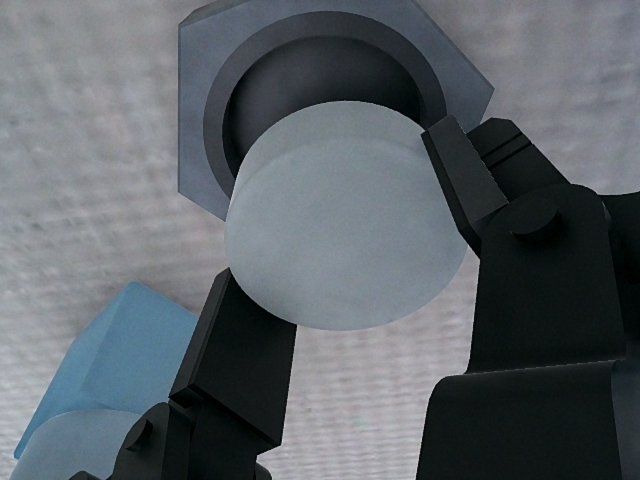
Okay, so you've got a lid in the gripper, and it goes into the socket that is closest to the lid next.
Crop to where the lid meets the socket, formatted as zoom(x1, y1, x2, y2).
zoom(120, 0, 500, 380)
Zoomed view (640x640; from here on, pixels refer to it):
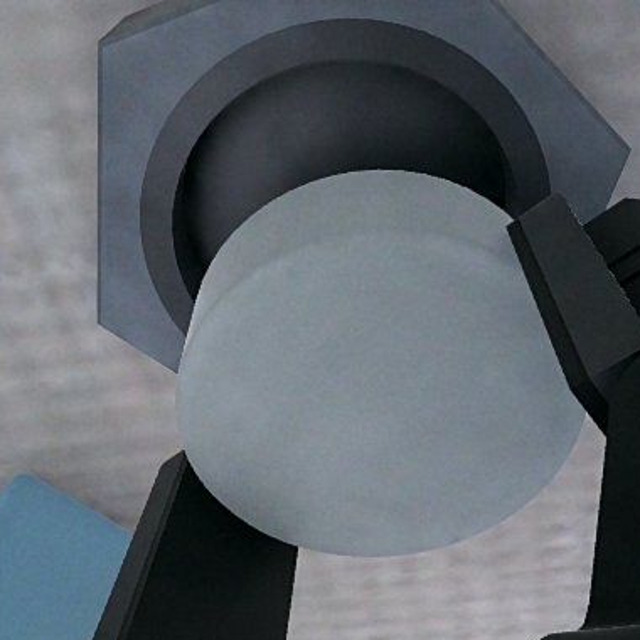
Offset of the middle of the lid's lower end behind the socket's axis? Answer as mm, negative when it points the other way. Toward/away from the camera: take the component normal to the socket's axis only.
6.9
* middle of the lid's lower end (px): (373, 342)
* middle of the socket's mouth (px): (346, 243)
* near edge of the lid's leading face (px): (358, 168)
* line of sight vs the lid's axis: 34°
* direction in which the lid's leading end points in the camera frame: [-0.02, -0.62, 0.79]
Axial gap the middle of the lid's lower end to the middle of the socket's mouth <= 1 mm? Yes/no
no
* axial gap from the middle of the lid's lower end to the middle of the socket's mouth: 18.1 mm
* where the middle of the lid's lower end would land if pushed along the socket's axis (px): (366, 281)
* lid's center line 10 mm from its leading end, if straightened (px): (378, 384)
